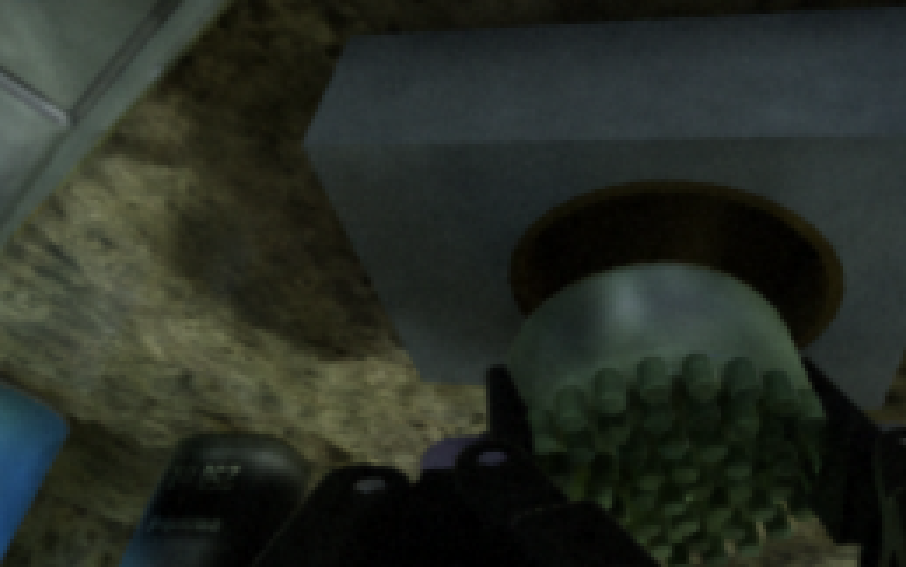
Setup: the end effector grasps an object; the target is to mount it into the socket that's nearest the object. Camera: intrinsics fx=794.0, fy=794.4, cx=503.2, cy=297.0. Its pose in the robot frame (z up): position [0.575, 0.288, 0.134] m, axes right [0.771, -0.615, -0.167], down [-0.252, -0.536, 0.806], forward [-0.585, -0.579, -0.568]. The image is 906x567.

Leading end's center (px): [641, 359]
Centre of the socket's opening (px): [668, 294]
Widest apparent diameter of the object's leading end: 270 px
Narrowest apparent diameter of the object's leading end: 180 px
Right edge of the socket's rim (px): [825, 305]
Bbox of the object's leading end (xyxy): [508, 257, 776, 441]
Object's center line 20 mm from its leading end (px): [657, 432]
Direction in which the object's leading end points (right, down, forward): [-0.03, -0.67, 0.74]
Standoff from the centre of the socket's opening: 7.6 mm
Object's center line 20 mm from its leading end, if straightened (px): [634, 442]
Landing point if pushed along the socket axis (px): [643, 330]
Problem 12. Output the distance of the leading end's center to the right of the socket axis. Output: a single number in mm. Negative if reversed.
-4.8
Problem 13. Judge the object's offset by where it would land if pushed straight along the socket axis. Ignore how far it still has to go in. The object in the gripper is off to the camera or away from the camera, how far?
Away from the camera, 14.3 mm.
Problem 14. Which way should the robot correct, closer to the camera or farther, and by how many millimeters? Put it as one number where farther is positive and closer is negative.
-14.3 mm
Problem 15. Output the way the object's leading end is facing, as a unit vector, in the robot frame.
[-0.29, -0.05, -0.96]
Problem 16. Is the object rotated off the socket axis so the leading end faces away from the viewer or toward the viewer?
Away
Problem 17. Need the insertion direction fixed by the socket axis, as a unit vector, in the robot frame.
[0.00, 0.00, -1.00]
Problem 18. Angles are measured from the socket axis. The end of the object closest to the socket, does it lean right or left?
It leans left.
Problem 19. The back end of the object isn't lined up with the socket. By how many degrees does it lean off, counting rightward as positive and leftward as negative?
+13°
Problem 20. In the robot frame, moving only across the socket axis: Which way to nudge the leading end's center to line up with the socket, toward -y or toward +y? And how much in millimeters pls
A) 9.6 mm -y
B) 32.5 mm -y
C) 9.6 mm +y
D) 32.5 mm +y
C
